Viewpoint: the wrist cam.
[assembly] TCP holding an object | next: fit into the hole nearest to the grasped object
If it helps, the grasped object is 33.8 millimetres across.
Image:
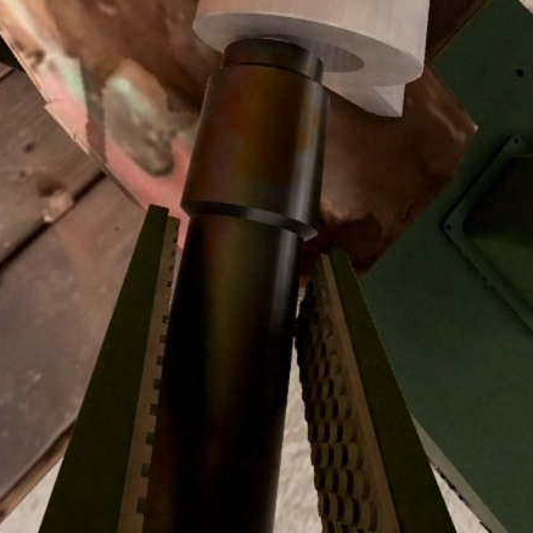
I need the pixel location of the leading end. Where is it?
x=274, y=55
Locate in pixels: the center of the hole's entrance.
x=303, y=54
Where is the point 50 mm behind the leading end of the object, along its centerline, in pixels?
x=243, y=247
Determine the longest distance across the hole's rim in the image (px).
122 px
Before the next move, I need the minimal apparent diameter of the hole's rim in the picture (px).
30 px
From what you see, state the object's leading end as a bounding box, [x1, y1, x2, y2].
[228, 33, 321, 75]
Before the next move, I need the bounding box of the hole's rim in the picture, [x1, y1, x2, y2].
[244, 33, 363, 72]
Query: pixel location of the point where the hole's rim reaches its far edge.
x=299, y=67
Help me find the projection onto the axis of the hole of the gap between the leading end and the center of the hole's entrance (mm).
2 mm
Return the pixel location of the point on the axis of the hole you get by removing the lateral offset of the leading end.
x=301, y=61
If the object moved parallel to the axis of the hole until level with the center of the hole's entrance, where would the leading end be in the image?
x=275, y=48
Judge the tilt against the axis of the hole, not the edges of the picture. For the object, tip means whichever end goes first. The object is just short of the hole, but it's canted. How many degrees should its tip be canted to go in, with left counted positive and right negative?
-2°
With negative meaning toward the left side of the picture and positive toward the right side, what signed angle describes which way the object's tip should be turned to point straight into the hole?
+2°
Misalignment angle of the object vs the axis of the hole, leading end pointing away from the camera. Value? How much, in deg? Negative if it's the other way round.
11
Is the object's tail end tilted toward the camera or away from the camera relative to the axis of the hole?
toward
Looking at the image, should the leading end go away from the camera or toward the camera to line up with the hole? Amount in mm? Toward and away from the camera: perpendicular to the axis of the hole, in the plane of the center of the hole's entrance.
0 mm
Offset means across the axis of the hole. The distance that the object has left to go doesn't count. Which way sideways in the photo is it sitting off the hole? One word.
left
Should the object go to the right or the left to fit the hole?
It should go to the right.
